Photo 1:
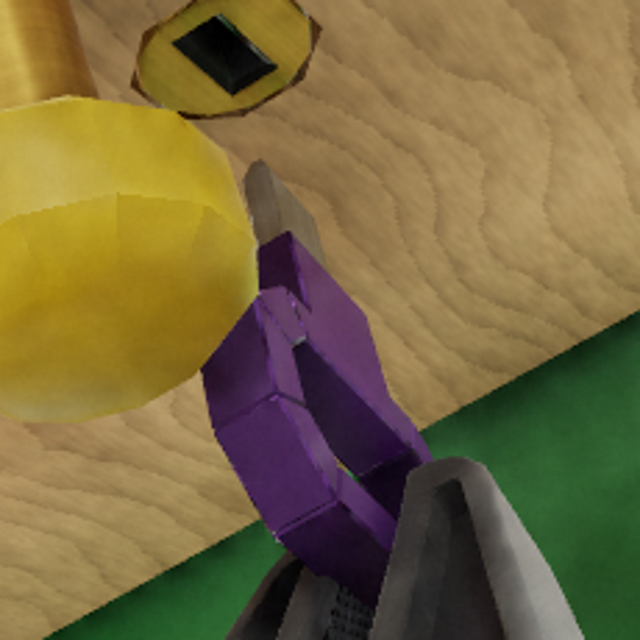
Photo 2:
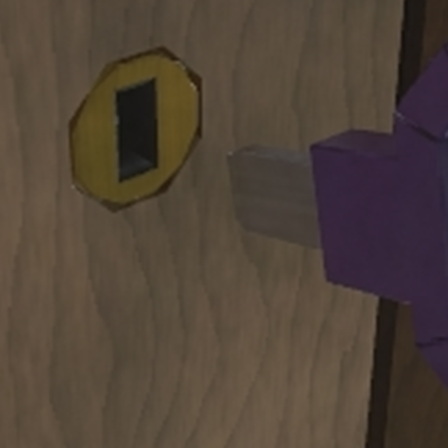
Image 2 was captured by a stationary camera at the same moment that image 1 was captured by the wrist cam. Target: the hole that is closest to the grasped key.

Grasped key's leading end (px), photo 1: [274, 184]
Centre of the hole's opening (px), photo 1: [225, 56]
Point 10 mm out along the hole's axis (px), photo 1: [252, 130]
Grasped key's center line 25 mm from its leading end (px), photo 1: [320, 362]
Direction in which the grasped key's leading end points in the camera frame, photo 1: [-0.23, -0.68, 0.70]
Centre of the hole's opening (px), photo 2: [136, 130]
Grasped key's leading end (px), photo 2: [234, 185]
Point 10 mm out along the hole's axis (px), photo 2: [190, 162]
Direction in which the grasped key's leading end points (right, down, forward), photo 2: [-0.57, -0.18, 0.80]
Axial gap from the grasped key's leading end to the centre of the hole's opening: 17.1 mm
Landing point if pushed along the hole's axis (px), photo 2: [138, 128]
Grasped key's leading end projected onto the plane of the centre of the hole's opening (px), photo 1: [227, 54]
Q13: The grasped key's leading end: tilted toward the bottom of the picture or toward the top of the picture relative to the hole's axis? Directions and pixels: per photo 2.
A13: Down
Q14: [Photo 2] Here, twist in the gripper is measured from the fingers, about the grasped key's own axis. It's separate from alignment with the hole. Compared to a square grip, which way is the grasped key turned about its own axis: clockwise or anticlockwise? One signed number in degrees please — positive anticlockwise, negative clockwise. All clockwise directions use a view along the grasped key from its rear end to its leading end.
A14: 0
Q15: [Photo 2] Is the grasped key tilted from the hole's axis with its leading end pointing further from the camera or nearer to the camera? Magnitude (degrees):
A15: Further, 9°
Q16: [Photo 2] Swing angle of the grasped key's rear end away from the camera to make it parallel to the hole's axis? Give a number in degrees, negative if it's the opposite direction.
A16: 9
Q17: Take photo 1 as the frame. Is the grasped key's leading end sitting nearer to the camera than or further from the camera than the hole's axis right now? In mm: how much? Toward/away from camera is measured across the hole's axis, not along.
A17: Nearer, 0.2 mm
